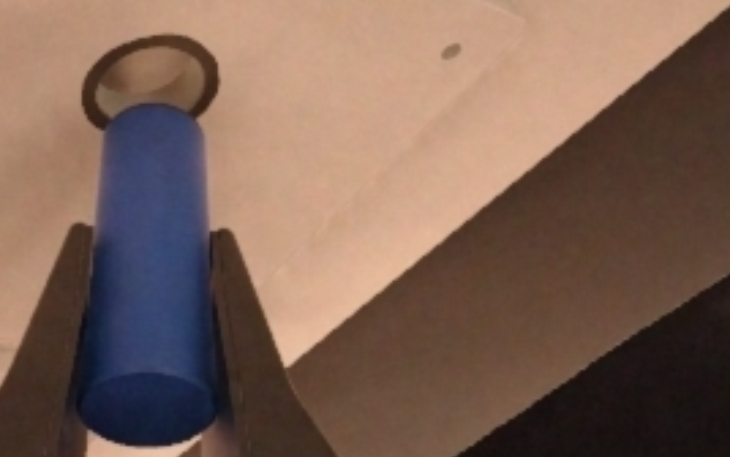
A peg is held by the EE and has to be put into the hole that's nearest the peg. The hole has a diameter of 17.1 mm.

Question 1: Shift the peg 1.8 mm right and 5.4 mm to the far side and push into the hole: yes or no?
No. That move goes the wrong way. Swing the peg's rear end 10° right and 13° to the far side, pivoting on its leading end. Shift the peg 1.8 mm right and 5.4 mm to the near side. Then push it straight in.
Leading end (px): [154, 143]
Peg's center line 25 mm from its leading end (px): [151, 257]
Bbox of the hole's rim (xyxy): [96, 47, 204, 129]
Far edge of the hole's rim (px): [161, 126]
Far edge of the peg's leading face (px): [163, 182]
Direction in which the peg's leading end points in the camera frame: [-0.01, -0.72, 0.70]
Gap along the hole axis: 5.9 mm
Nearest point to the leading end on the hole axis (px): [159, 118]
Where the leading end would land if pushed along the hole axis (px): [146, 116]
